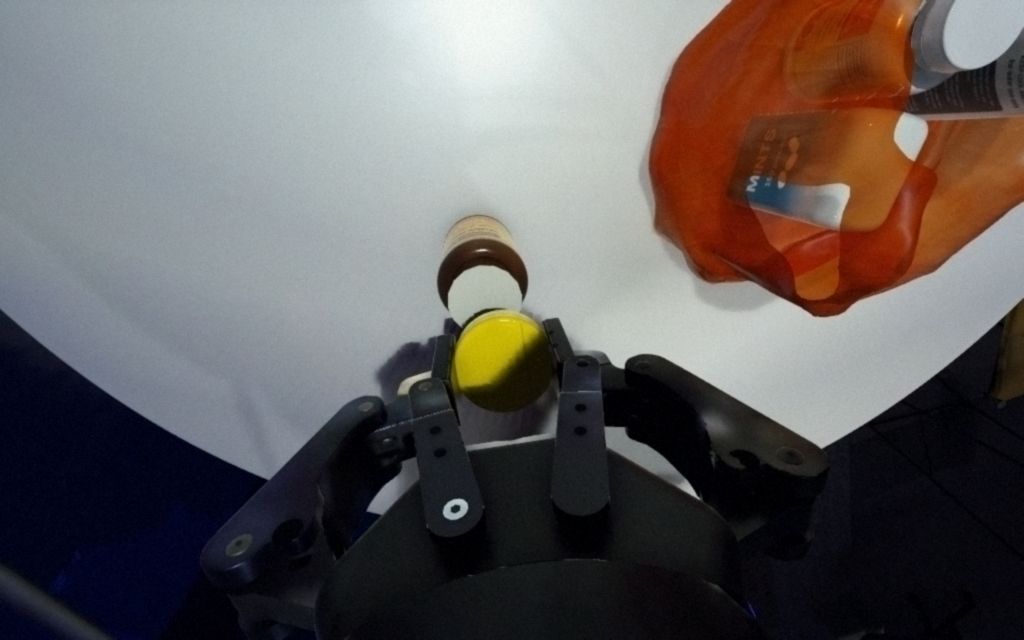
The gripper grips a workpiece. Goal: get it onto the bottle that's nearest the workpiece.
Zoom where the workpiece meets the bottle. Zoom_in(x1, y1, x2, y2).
zoom_in(430, 210, 650, 430)
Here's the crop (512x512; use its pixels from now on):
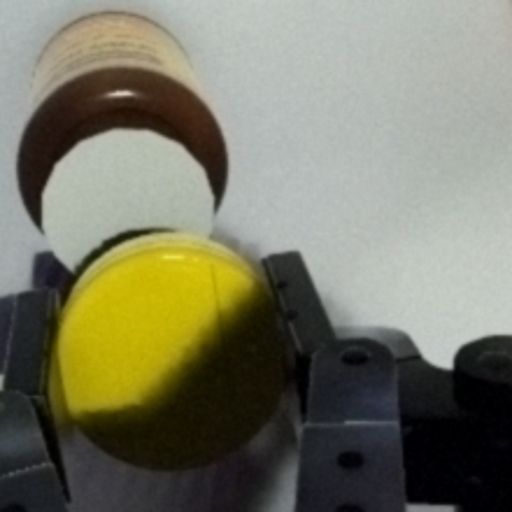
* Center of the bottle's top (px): (128, 212)
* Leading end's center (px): (169, 339)
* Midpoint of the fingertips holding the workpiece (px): (167, 317)
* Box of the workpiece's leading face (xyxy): [60, 232, 277, 441]
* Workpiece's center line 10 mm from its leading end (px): (171, 356)
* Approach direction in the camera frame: [-0.10, -0.40, 0.91]
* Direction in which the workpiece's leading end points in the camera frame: [-0.05, -0.21, 0.98]
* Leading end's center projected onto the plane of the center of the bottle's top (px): (156, 259)
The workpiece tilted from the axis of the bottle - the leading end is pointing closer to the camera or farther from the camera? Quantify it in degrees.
12° farther
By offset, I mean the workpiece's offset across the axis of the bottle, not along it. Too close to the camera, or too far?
Too far.
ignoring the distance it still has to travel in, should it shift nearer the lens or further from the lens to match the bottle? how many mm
nearer the lens, 11.5 mm
